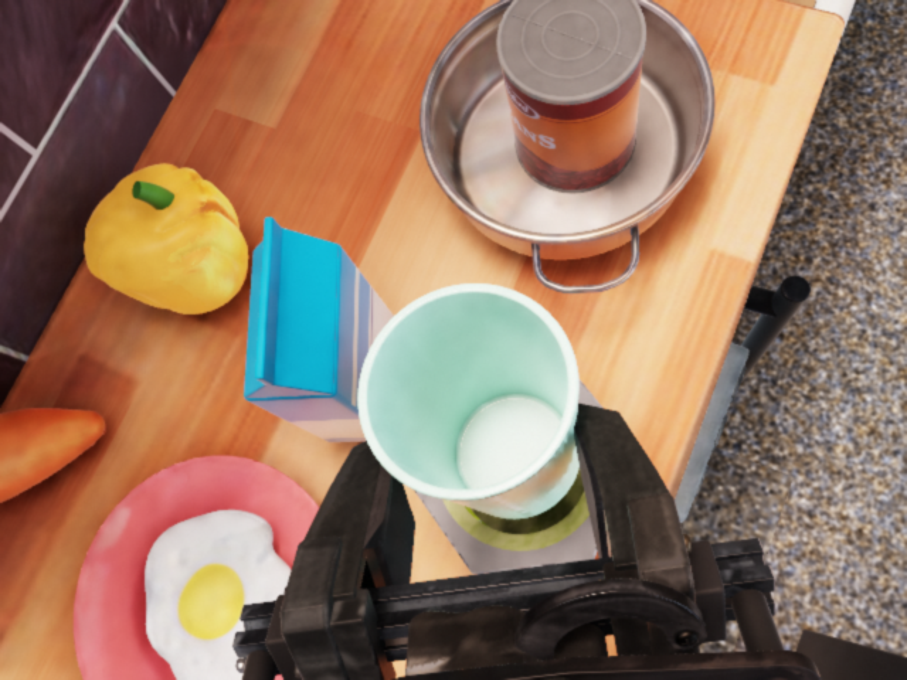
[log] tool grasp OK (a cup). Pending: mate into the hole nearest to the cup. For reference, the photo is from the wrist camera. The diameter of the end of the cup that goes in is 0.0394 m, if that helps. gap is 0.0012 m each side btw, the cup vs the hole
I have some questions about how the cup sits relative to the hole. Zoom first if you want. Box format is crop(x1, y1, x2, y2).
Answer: crop(390, 300, 670, 580)
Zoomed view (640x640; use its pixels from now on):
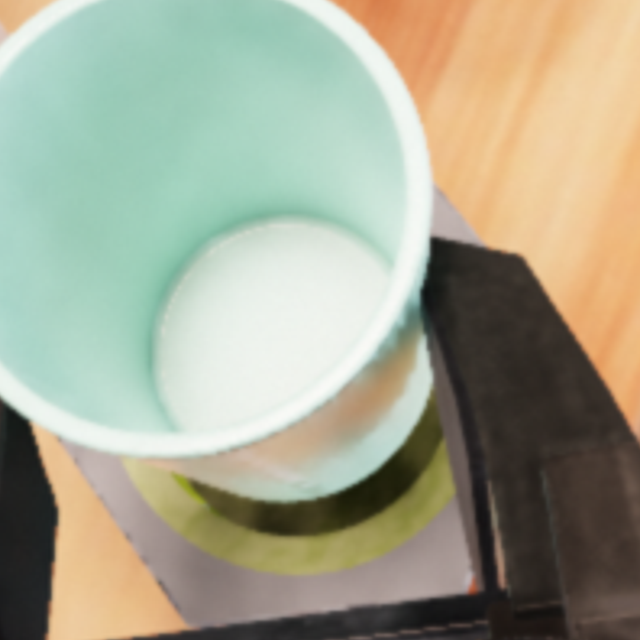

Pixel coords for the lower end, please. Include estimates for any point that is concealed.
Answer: [286, 351]

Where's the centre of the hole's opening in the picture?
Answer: [294, 373]

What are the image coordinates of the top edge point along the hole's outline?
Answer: [290, 218]

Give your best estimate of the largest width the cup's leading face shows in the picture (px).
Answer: 297 px

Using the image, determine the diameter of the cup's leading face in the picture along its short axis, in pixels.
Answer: 288 px

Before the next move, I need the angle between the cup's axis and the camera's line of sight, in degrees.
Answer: 15°

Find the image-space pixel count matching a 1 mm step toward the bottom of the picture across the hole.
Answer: 7.6

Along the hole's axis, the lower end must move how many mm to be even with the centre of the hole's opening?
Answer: Unclear from nearly end-on: about 6 to 32 mm. A look from the side would settle it.

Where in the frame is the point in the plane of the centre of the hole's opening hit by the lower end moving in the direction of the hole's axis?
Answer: [297, 368]

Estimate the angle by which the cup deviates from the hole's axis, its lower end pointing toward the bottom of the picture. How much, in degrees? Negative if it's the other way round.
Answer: 4

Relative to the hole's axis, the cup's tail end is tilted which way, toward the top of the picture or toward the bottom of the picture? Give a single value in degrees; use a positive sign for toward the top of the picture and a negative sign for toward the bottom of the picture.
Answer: 4

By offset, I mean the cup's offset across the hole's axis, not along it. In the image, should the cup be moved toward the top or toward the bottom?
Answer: Bottom

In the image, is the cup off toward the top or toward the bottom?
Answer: Top

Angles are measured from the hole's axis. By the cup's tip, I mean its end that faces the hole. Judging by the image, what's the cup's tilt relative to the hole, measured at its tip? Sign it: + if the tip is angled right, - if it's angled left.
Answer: 4°

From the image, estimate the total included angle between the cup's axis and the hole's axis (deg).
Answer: 6°
